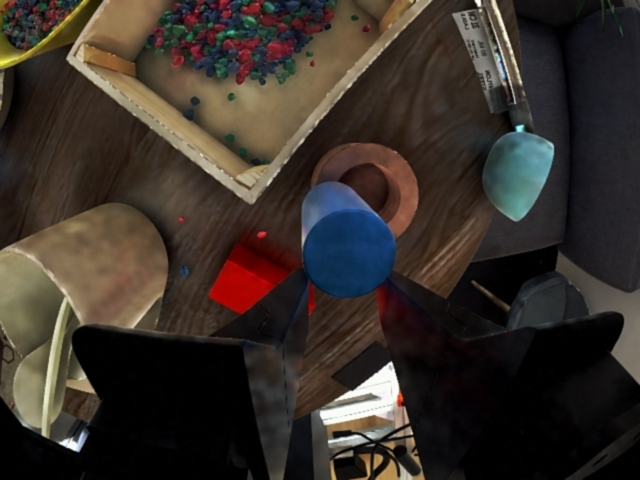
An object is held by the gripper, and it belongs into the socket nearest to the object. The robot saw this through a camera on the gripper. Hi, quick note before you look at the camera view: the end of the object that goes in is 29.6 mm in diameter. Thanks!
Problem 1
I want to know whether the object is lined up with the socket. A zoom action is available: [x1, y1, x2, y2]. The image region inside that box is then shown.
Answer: [170, 40, 410, 280]
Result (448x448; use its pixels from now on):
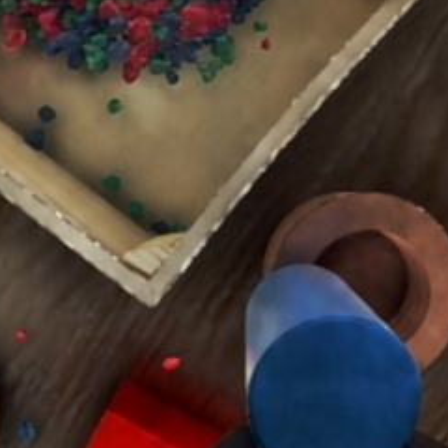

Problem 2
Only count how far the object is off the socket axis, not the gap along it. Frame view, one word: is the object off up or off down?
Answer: down

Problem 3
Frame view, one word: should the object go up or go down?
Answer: up

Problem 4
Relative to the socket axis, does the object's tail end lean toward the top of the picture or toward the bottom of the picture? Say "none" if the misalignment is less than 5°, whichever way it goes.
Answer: none

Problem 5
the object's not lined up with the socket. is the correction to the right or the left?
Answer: to the right

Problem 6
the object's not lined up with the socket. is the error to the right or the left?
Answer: to the left

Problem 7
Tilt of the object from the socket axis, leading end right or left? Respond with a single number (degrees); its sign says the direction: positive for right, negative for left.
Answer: 0
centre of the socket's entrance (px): (369, 294)
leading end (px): (301, 319)
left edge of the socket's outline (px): (305, 294)
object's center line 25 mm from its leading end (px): (313, 345)
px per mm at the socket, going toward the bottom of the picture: 3.6
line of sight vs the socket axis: 16°
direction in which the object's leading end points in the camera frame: [-0.06, -0.32, 0.95]
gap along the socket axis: 3.6 mm
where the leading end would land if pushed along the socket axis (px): (300, 316)
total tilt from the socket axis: 1°
